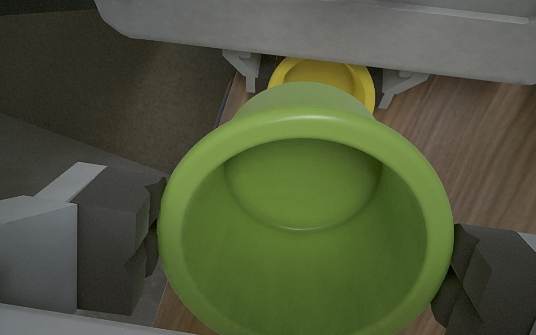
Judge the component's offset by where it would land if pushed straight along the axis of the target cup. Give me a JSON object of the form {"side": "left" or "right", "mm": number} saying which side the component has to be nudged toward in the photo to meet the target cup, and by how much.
{"side": "right", "mm": 9.5}

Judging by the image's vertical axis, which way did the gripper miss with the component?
Up

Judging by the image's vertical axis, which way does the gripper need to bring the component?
Down

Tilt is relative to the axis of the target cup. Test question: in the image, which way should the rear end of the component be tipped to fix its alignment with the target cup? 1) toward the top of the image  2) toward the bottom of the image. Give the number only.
1

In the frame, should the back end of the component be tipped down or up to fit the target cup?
up

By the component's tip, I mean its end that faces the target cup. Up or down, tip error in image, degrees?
Up 5°
